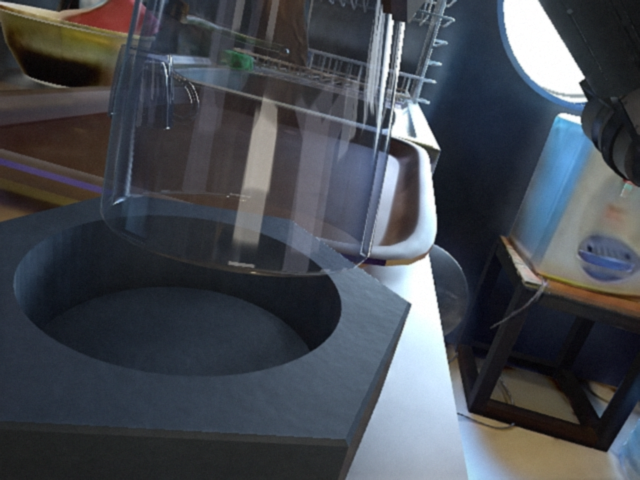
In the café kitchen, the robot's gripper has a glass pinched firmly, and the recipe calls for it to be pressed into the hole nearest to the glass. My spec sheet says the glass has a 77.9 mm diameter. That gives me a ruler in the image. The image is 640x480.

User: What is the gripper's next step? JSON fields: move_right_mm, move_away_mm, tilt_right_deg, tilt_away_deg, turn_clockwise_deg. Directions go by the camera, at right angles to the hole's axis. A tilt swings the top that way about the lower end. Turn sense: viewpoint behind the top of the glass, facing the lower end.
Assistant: {"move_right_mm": -10.9, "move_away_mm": -18.7, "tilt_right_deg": 1, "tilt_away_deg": -7, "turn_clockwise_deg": 0}
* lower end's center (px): (242, 227)
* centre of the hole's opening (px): (194, 274)
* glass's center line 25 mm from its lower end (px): (255, 144)
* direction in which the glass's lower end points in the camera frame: [-0.20, 0.94, 0.26]
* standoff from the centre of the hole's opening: 7.9 mm
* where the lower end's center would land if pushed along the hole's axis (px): (238, 251)
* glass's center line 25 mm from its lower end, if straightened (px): (256, 146)
